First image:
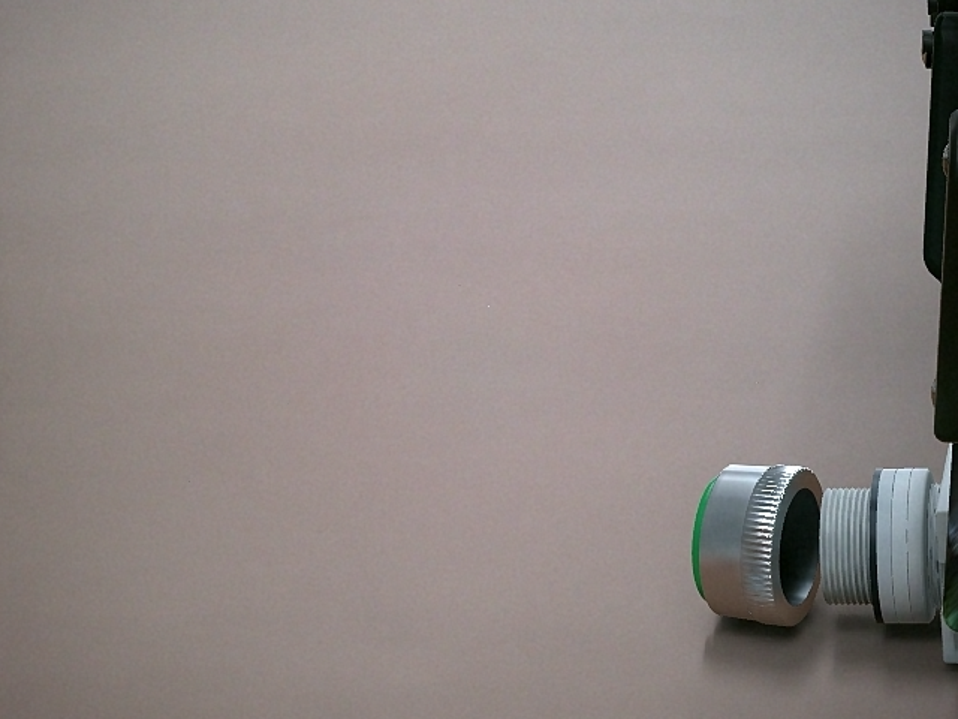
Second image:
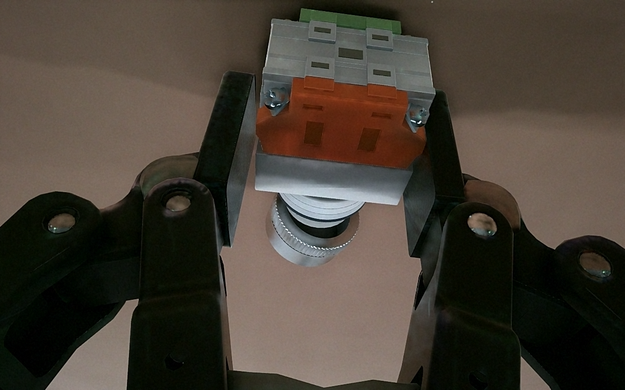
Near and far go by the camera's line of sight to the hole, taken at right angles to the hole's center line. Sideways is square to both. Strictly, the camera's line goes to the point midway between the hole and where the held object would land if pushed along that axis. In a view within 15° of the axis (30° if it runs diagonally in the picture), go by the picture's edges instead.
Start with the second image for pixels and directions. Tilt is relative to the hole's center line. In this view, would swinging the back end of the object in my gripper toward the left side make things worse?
Yes
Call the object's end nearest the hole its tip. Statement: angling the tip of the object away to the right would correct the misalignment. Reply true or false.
false
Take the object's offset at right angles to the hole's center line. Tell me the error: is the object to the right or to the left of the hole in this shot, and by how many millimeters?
To the left, 2 millimeters
